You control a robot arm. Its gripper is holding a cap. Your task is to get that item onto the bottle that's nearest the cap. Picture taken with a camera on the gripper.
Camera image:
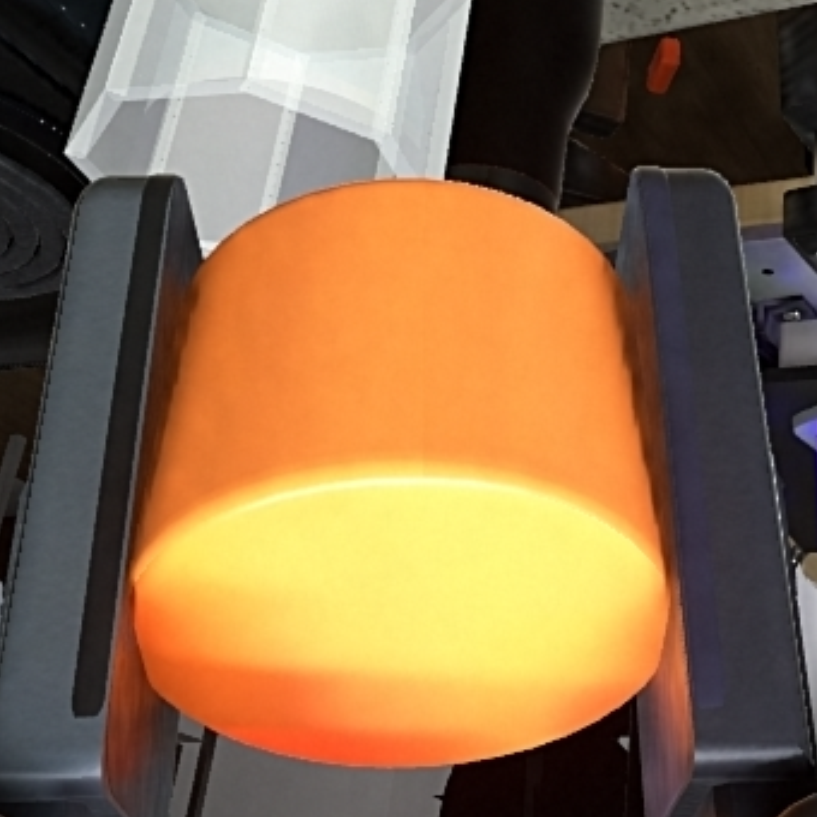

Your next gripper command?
Tilt the cap's back end 5 deg left and 18 deg farther from the camera, pivoting on its leading end. Move the cap 12.4 mm left and 2.7 mm closer to the camera. Then guide it straight on.
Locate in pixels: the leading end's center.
(408, 334)
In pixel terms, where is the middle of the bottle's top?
(252, 182)
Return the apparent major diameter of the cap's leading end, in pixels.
453
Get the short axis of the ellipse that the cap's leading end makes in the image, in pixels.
297
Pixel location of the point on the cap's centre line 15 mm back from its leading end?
(404, 526)
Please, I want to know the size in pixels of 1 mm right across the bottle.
14.8
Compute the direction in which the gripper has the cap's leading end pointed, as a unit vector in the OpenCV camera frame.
[-0.04, -0.65, 0.76]
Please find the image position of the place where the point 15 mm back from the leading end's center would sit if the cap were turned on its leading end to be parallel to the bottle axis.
(373, 555)
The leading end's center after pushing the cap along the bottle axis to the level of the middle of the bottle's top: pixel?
(424, 233)
